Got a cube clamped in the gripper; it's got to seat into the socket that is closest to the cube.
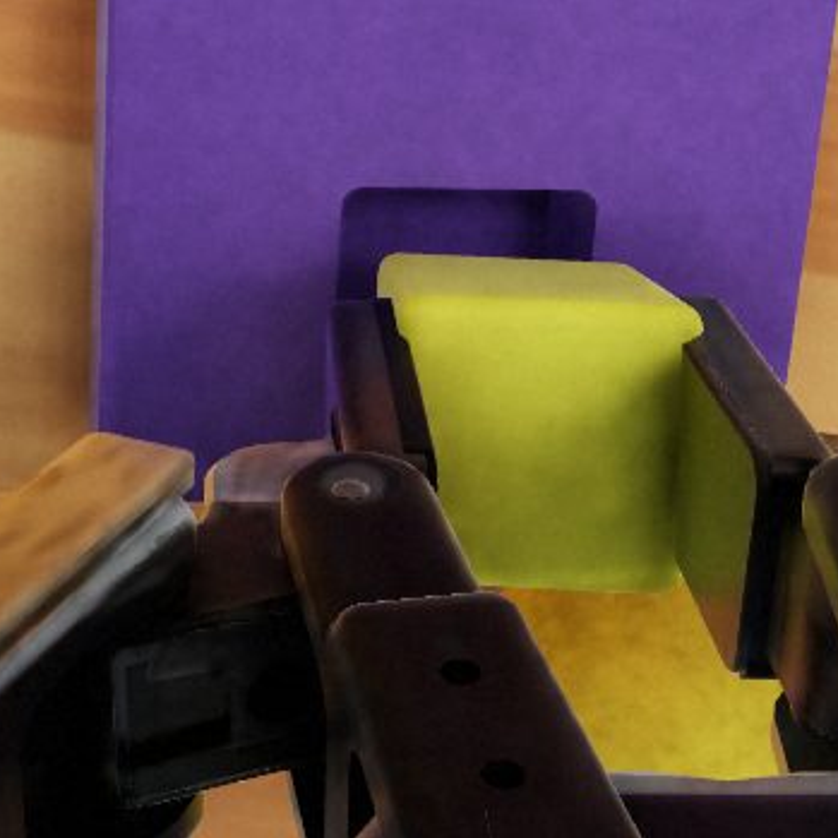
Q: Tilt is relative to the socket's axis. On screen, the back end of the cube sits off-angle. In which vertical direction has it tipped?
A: Up

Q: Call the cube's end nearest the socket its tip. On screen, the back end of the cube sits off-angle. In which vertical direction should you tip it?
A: Down

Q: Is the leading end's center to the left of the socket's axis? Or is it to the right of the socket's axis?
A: Right

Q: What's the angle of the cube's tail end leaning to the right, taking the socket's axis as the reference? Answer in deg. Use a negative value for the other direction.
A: -8

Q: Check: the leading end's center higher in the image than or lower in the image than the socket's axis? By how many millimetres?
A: Lower, 6.0 mm

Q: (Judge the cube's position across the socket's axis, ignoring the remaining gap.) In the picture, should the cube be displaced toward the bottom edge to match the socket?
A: No

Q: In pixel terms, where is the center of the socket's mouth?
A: [461, 314]

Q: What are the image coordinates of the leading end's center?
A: [497, 380]

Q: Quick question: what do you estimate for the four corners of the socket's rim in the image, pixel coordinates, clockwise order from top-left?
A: [342, 186], [598, 190], [574, 434], [327, 435]

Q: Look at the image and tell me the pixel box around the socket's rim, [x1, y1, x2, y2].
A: [327, 186, 598, 435]

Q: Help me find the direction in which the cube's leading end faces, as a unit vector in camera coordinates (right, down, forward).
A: [0.03, -0.14, 0.99]

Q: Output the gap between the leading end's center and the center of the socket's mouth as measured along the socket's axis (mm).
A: 6.7 mm

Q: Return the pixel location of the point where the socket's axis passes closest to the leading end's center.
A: [477, 331]

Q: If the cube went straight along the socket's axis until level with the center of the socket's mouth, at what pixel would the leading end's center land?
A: [481, 361]
